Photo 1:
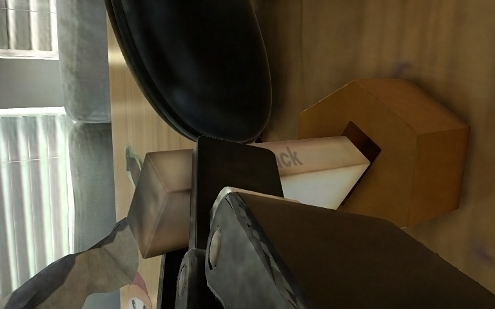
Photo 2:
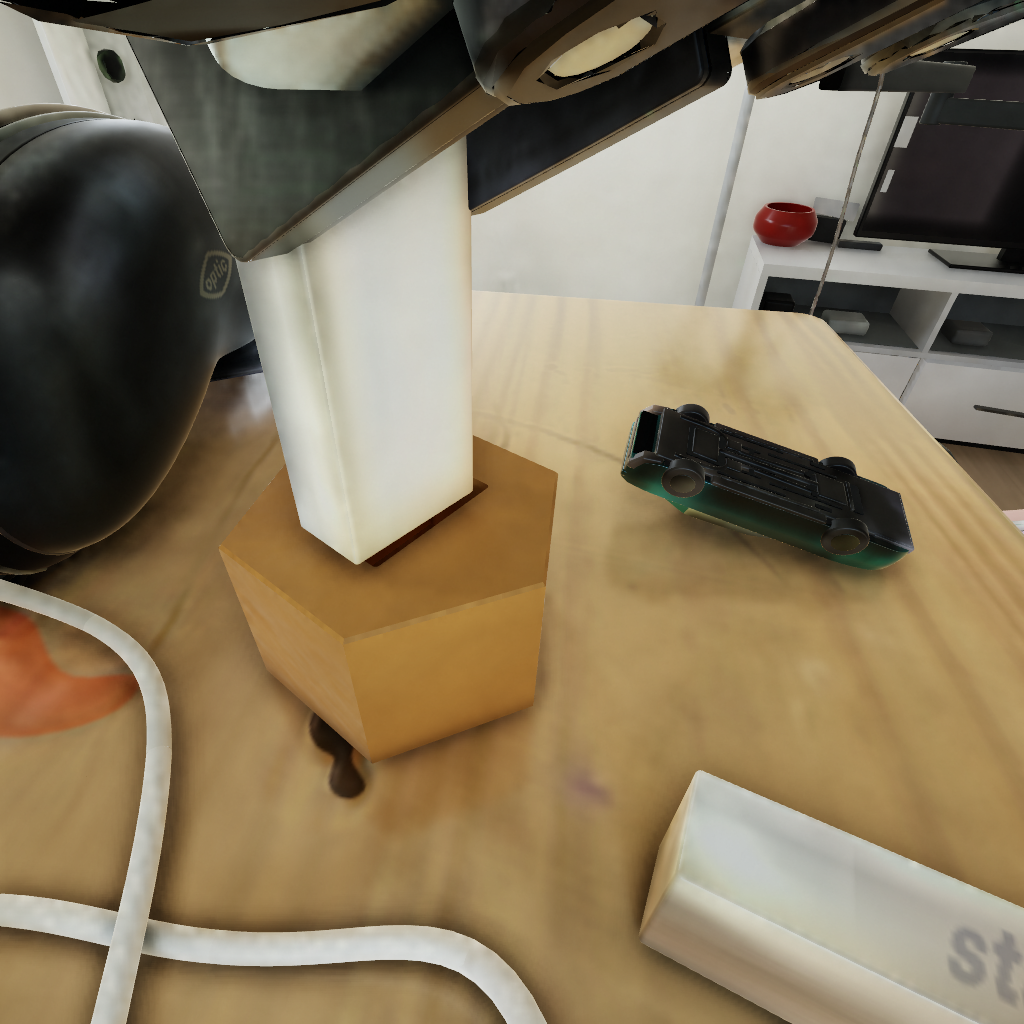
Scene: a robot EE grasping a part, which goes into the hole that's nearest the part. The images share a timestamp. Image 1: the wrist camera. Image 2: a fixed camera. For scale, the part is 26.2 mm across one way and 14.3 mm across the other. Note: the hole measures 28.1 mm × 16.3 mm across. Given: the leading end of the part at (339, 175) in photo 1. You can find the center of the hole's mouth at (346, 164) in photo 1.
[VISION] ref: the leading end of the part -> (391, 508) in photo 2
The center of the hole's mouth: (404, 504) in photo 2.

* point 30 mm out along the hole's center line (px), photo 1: (284, 175)
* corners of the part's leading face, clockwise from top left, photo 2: (299, 527), (418, 462), (474, 491), (357, 567)
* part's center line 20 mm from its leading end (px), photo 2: (379, 401)
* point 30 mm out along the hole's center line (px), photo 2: (386, 340)
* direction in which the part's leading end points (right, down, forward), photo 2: [-0.04, 0.79, 0.61]
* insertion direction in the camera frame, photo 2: [-0.04, 0.78, 0.63]
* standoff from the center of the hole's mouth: 0.20 cm
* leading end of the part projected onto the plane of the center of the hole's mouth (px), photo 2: (392, 517)
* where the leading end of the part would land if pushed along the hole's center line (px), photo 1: (343, 174)
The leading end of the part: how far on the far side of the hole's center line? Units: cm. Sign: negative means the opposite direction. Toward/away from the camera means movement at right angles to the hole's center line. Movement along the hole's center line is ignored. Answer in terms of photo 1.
0.23
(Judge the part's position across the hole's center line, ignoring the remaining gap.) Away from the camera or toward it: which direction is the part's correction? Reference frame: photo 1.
Toward the camera.
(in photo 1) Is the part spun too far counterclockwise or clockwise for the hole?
Clockwise
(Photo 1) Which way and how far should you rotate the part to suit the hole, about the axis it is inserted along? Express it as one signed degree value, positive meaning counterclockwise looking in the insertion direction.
+2°
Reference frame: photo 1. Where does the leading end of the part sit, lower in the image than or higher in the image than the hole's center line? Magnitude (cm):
0.33 cm lower
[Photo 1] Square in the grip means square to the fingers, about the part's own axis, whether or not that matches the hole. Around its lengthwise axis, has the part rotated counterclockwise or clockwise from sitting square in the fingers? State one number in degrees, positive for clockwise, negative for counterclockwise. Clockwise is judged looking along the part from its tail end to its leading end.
0
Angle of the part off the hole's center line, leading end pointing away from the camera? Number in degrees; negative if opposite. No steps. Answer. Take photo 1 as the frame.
0
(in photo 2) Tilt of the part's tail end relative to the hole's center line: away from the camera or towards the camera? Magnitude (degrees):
1 degree away
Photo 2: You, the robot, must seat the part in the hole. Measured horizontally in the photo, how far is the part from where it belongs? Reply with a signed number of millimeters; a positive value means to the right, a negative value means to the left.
-2.3 mm
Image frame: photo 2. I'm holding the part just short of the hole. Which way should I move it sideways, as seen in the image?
Right.
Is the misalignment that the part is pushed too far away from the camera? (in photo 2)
No
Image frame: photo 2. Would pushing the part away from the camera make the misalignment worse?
No
